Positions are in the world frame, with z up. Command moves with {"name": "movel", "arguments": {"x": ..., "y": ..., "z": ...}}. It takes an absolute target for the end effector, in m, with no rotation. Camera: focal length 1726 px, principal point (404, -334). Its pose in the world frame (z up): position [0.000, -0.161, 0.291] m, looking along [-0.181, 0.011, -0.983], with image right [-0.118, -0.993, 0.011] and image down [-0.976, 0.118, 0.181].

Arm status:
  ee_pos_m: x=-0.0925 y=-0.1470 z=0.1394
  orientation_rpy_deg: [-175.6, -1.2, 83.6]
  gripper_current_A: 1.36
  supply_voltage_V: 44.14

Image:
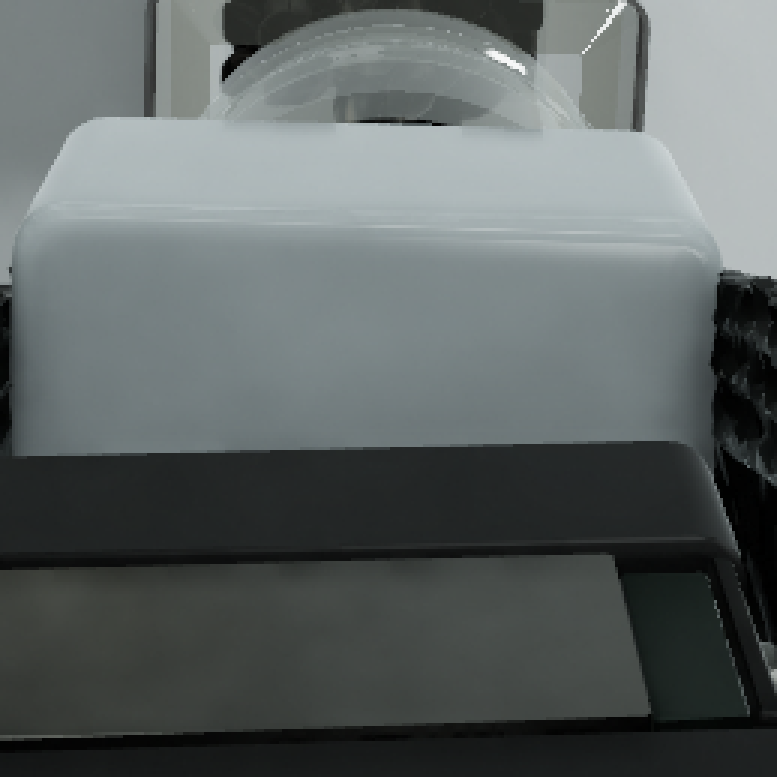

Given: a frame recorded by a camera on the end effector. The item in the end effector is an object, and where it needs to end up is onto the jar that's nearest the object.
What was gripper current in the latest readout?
1.36 A

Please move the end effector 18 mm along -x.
{"name": "movel", "arguments": {"x": -0.1105, "y": -0.1470, "z": 0.1394}}
